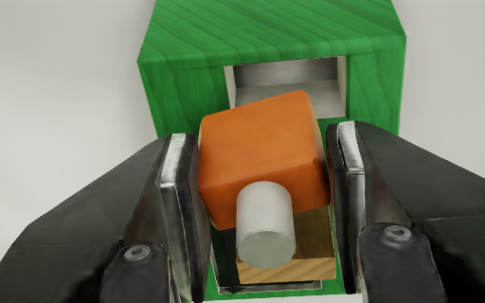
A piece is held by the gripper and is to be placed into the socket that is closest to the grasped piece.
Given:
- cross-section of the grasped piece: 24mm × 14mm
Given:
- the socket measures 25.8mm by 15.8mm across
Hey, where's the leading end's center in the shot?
(260, 123)
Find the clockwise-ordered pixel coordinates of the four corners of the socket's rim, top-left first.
(221, 67), (347, 55), (347, 119), (231, 128)
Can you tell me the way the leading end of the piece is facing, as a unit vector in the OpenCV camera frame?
[0.00, -0.63, 0.78]
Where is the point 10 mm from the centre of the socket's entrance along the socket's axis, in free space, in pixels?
(288, 121)
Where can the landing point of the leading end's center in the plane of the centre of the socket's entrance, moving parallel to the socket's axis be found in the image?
(260, 108)
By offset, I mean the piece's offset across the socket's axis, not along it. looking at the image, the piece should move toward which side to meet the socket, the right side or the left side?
the right side
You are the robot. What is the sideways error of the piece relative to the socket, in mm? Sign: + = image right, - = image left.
-6.0 mm
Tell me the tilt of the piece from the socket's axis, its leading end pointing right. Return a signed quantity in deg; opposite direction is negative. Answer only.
-1
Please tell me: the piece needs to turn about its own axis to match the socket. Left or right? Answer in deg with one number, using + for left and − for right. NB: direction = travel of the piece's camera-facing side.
-12
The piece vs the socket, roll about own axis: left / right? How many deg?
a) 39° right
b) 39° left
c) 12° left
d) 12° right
c
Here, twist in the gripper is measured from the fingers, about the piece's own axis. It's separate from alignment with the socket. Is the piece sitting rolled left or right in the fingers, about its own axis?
Left
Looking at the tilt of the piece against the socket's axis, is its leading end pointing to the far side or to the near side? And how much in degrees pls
1° to the far side
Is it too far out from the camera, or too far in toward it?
Too far out from the camera, 3.5 mm.
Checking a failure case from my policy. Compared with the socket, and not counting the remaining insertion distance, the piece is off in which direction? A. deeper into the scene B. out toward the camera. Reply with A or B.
A
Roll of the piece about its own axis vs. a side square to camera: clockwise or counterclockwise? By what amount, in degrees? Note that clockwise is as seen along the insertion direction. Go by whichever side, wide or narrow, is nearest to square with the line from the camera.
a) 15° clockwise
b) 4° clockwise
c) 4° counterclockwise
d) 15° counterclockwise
d
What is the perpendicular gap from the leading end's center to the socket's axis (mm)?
7.0
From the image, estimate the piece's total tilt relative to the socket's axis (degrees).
2
